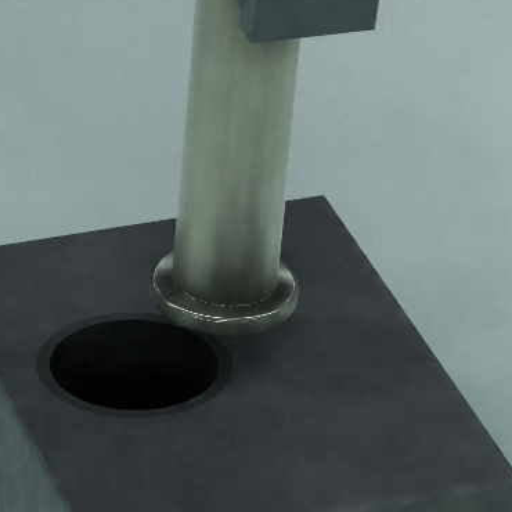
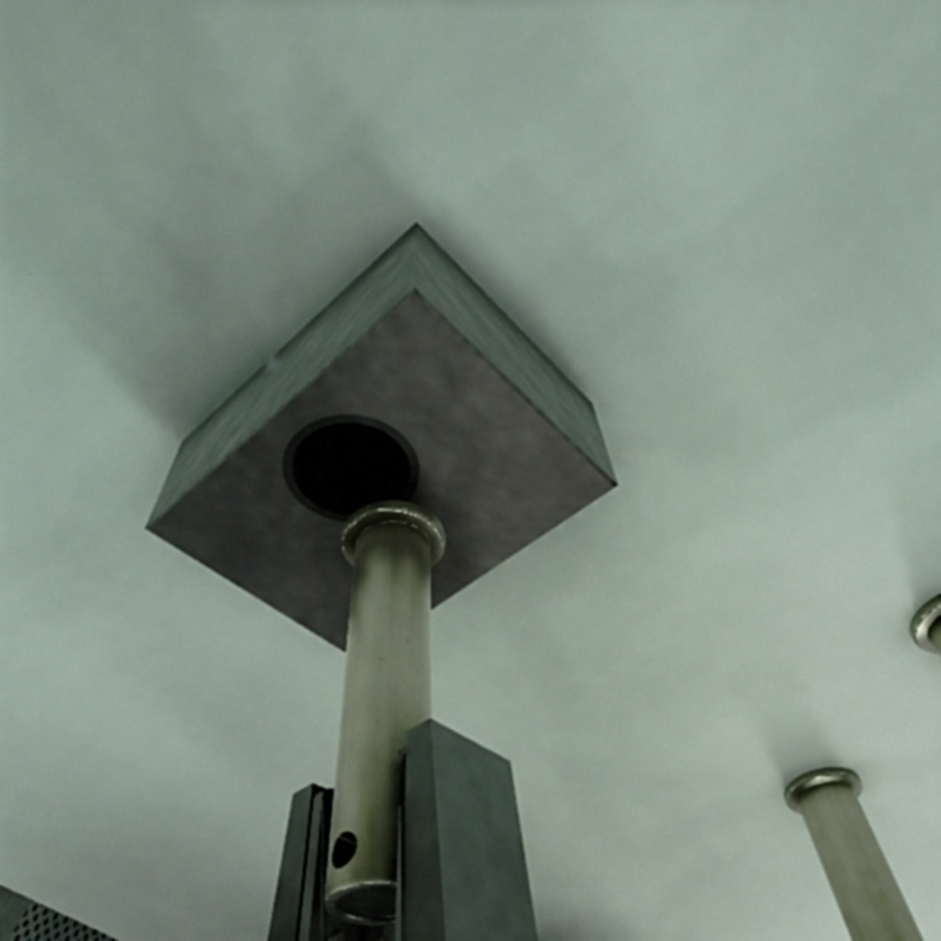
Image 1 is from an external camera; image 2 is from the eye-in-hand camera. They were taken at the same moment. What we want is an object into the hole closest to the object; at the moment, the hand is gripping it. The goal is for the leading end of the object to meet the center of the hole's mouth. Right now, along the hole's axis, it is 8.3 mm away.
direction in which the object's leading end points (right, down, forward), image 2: [-0.05, -0.65, 0.76]

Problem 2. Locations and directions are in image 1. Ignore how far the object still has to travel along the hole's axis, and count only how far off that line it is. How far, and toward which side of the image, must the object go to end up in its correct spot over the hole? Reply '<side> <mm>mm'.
left 11mm
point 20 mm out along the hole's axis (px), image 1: (136, 229)
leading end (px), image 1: (222, 297)
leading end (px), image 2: (393, 536)
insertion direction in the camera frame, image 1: [-0.01, 0.83, 0.56]
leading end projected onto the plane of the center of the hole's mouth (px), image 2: (394, 507)

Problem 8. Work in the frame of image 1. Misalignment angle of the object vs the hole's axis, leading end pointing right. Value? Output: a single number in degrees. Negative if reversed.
-3

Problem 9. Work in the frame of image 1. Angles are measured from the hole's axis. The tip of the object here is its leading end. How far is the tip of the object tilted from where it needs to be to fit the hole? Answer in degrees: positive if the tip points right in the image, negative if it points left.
-3°

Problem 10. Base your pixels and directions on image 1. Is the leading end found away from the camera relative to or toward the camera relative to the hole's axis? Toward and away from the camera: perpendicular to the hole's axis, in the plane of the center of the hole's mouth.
away

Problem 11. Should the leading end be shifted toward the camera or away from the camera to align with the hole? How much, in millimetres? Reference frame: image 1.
3 mm toward
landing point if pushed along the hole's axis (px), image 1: (221, 351)

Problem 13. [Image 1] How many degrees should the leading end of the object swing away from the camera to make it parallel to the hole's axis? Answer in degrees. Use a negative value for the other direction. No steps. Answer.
-1
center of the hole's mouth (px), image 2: (351, 471)
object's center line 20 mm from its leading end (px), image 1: (234, 162)
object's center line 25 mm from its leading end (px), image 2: (389, 648)
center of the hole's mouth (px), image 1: (134, 364)
